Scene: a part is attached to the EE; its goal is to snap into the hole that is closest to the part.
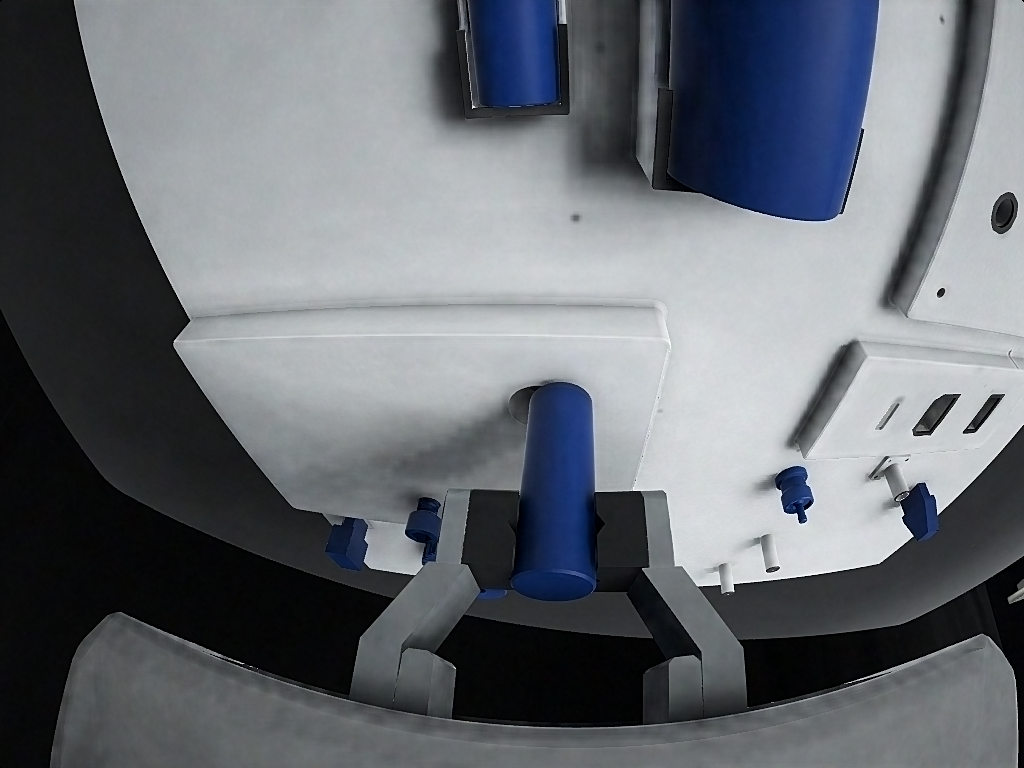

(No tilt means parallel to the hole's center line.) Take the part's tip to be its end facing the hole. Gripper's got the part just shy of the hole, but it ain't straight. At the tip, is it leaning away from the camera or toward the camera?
Away
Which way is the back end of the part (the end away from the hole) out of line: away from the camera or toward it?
Toward it
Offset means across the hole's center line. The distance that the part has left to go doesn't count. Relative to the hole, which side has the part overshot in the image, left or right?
Right
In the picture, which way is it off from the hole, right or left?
right
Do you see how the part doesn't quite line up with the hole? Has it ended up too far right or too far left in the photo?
It's ended up too far right.
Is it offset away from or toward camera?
Toward
